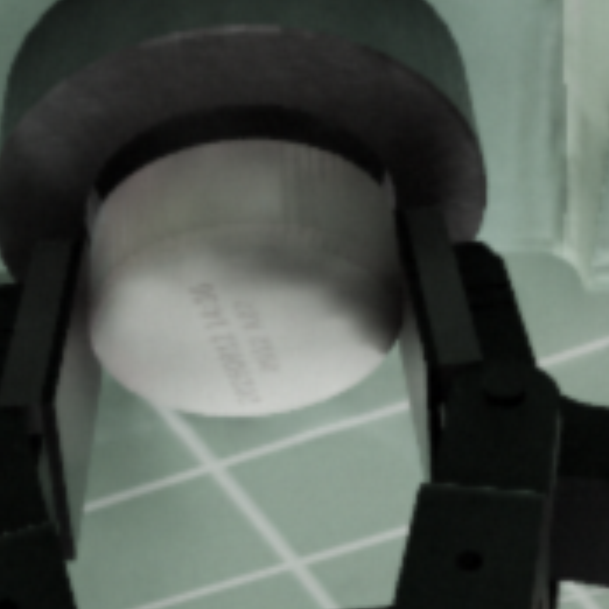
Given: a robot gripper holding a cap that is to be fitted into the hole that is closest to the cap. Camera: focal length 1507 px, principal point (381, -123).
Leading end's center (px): (245, 235)
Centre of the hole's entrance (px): (242, 216)
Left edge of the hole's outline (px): (86, 223)
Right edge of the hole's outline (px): (395, 208)
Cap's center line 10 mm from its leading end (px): (247, 298)
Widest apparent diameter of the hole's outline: 309 px
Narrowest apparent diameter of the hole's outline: 210 px
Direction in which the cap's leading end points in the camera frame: [-0.09, -0.64, 0.76]
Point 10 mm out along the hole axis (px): (243, 272)
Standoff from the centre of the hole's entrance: 3.7 mm
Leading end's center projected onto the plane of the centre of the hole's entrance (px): (244, 215)
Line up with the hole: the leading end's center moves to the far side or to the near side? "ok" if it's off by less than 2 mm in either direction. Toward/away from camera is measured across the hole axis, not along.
ok
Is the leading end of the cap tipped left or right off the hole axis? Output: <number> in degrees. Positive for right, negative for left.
0
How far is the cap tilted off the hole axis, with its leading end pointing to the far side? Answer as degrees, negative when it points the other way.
-5
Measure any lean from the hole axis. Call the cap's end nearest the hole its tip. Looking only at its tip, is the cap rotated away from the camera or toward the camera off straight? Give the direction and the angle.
Toward the camera, 5°
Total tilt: 5°
